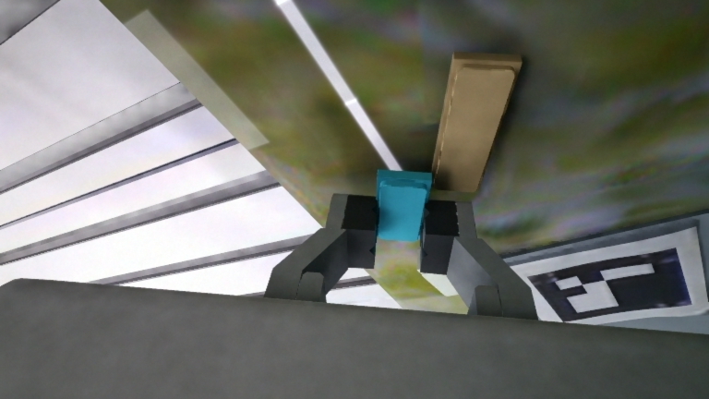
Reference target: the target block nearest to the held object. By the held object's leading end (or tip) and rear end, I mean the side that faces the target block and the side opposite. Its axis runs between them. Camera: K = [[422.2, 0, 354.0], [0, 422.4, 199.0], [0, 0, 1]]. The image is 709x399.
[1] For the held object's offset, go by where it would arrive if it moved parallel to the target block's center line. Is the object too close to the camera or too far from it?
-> Too far
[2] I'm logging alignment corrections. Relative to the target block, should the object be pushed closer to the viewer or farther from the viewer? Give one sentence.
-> It should be pushed closer to the viewer.
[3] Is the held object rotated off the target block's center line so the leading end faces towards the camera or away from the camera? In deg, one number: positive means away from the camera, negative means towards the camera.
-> -0.6
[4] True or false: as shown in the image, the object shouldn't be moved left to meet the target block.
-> True
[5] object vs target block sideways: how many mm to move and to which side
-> 19.6 mm, right
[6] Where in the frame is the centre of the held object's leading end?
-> (400, 203)
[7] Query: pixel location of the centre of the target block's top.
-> (468, 140)
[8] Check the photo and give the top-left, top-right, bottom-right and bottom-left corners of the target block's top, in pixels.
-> (456, 67), (518, 70), (476, 193), (432, 190)
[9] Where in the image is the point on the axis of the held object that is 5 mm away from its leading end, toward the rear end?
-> (400, 216)
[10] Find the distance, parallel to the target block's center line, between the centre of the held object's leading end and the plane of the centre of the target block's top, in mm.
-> 4.1 mm
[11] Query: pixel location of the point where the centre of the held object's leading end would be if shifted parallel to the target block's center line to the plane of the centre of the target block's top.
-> (401, 193)
